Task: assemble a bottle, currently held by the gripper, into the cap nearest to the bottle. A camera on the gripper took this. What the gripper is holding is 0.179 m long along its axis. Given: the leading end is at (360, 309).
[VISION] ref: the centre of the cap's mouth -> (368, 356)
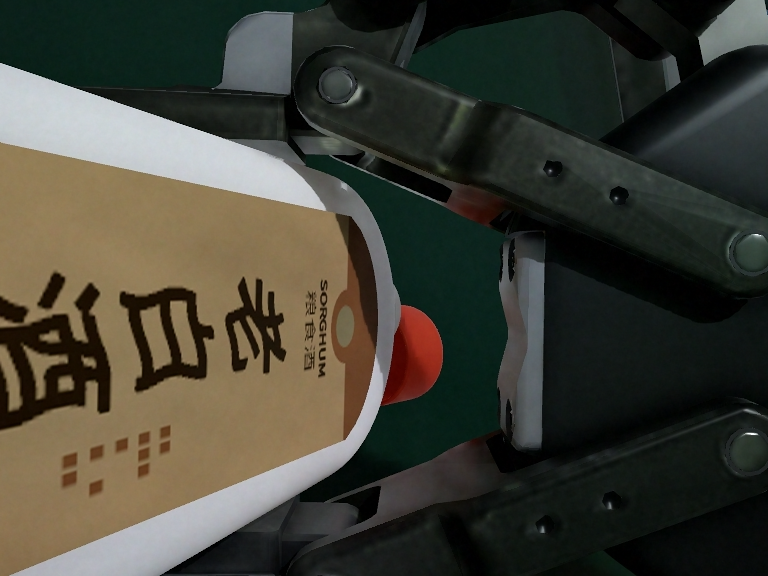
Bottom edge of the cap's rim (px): (372, 403)
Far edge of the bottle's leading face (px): (320, 313)
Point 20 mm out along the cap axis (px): (320, 361)
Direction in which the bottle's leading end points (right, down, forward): [0.34, 0.00, 0.94]
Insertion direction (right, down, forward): [0.62, 0.00, 0.78]
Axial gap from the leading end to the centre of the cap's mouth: 10.4 mm
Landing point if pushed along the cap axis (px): (384, 308)
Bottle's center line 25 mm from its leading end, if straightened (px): (294, 311)
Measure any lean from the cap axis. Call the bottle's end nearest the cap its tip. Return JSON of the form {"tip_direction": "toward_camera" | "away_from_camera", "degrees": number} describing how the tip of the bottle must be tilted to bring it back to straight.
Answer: {"tip_direction": "toward_camera", "degrees": 18}
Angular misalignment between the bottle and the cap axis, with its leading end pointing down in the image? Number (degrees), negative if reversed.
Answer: -2
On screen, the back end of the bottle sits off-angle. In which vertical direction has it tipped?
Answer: Down
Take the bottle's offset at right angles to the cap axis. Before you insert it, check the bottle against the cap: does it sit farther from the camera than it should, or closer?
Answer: Closer
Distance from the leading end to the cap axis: 14.9 mm
